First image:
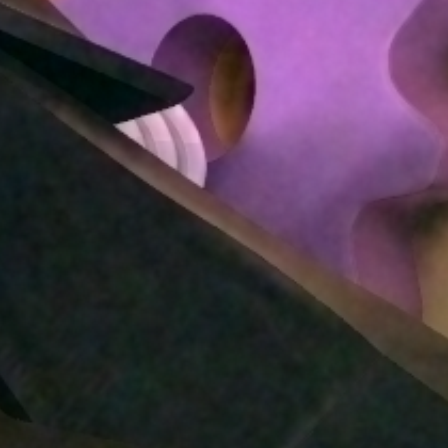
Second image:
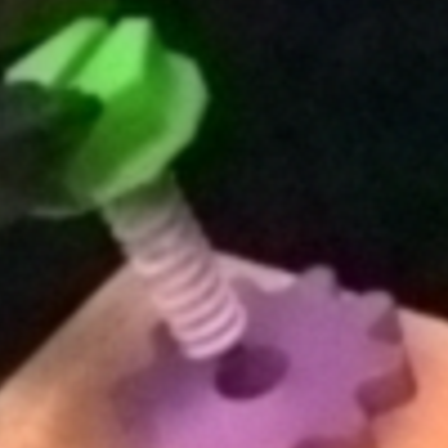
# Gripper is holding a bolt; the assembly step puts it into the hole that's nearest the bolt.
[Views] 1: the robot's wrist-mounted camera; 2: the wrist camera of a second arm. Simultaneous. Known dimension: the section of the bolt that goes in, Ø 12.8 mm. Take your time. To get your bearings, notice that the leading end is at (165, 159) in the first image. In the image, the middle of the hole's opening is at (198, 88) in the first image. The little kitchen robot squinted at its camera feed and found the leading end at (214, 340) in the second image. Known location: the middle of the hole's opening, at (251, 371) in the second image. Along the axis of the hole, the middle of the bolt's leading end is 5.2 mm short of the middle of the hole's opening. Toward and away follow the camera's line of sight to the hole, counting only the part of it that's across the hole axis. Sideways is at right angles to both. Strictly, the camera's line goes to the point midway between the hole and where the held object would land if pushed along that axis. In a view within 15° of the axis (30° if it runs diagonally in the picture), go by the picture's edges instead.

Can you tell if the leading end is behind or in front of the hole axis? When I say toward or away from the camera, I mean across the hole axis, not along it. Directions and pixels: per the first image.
In front

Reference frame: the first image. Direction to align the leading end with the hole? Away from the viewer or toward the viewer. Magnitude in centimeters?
0.16 cm away

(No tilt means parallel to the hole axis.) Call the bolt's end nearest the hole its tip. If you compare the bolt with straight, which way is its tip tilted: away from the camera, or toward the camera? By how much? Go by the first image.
Away from the camera, 6.7 degrees

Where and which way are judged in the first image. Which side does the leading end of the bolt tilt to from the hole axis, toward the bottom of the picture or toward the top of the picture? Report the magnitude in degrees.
0.9 degrees down

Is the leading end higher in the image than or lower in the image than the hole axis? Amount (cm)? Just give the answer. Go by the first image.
0.65 cm lower

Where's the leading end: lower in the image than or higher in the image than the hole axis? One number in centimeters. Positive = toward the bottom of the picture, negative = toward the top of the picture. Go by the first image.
+0.65
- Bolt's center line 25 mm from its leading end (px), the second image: (155, 236)
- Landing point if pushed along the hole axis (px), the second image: (223, 362)
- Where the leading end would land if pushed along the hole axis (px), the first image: (207, 161)

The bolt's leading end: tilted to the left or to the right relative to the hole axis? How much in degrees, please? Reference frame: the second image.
5.9 degrees right
